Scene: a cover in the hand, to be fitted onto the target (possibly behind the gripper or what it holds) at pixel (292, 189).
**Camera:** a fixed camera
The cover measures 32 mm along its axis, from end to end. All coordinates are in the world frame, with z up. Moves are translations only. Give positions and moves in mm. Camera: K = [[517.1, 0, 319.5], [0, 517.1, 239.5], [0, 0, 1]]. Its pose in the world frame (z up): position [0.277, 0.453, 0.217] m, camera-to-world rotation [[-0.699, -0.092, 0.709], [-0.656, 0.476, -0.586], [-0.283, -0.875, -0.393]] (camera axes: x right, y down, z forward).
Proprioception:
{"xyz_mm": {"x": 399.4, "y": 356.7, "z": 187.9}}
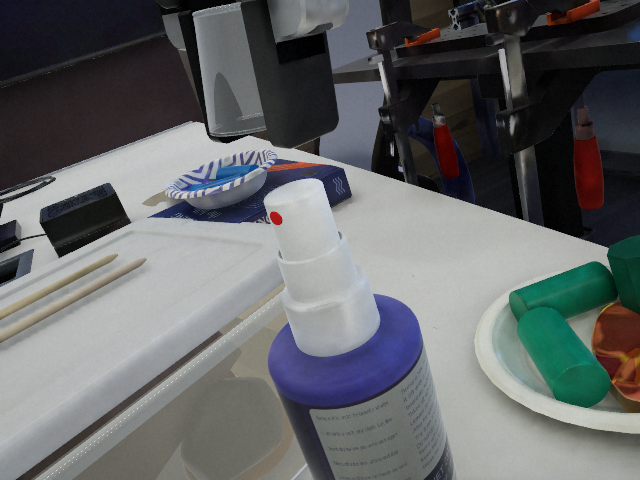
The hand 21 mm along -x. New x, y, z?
{"x": 378.4, "y": 356.7, "z": 187.9}
